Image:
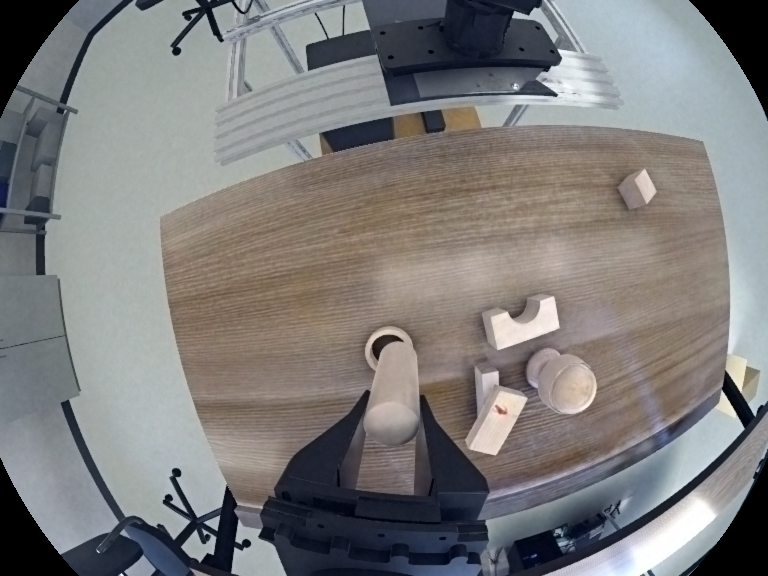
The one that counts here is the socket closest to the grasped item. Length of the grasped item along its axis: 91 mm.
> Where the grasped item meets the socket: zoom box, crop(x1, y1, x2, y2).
crop(340, 290, 480, 430)
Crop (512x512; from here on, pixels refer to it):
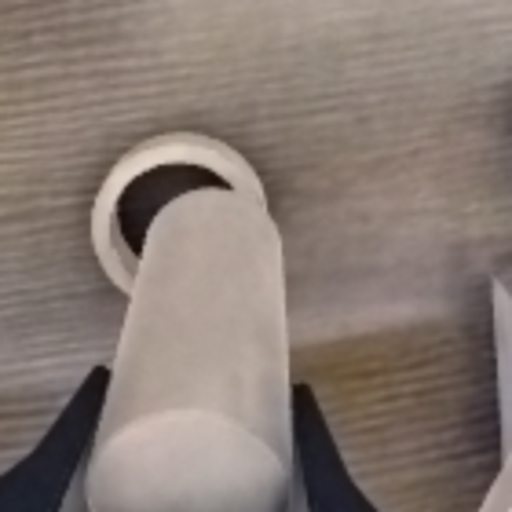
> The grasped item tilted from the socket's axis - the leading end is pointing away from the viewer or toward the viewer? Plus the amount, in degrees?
6° toward
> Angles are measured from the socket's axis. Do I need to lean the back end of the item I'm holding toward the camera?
Yes.
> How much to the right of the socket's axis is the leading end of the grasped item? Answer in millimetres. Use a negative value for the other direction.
8.6
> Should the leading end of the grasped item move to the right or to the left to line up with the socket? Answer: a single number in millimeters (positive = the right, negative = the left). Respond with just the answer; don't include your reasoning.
-8.6
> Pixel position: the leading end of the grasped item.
x=213, y=251
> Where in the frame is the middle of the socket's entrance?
x=178, y=229
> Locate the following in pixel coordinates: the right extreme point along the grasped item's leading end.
x=280, y=261
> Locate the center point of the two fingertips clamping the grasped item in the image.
x=206, y=405
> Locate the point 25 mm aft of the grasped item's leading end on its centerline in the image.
x=208, y=300
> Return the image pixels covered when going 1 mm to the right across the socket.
4.2
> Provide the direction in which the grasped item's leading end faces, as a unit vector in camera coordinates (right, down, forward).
[0.08, -0.16, 0.98]
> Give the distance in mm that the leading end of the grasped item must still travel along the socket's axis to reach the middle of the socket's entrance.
Hard to tell from this far: about 11 to 37 mm. A closer look would help.
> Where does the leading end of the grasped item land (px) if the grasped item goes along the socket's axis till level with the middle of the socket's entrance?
x=215, y=232
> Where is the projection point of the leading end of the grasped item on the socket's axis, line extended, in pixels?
x=174, y=248
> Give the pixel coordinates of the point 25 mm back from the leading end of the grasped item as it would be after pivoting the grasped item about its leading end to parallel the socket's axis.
x=209, y=287
